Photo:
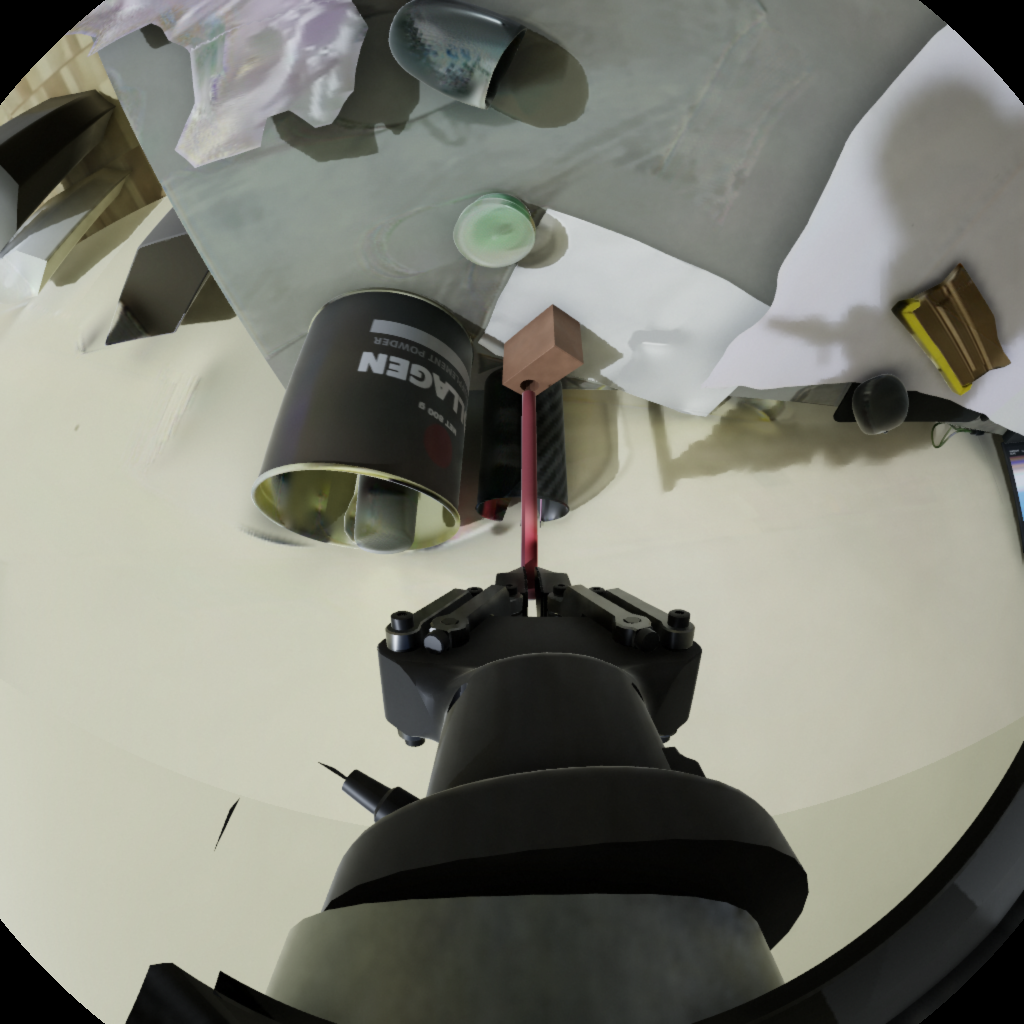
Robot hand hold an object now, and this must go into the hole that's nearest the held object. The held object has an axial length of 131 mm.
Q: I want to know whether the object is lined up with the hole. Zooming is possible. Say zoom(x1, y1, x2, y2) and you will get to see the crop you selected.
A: zoom(480, 320, 600, 440)
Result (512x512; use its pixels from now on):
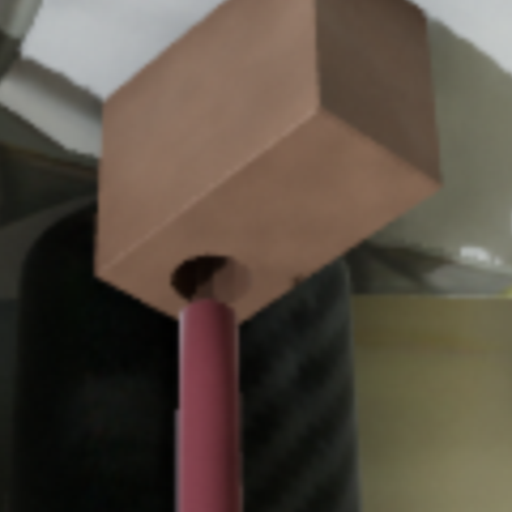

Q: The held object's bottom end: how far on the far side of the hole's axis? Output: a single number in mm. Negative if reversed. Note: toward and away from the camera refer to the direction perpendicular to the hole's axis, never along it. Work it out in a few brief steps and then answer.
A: Leading end at [208, 313], hole at [212, 280]
Gap along the axis ≈ 17.1 mm
Pushed straight in, it lands at [208, 226]
Its miss has a component of 53.7 px toward the camera
Scale that way ≈ 4.05 px/mm
Offset = 53.7 / 4.05 = 13.3 mm
Answer: -13.3
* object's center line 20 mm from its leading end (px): [209, 421]
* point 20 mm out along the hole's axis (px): [211, 380]
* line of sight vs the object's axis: 51°
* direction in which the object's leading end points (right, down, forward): [0.01, -0.91, 0.41]
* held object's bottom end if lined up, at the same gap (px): [211, 365]
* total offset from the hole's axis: 13.3 mm
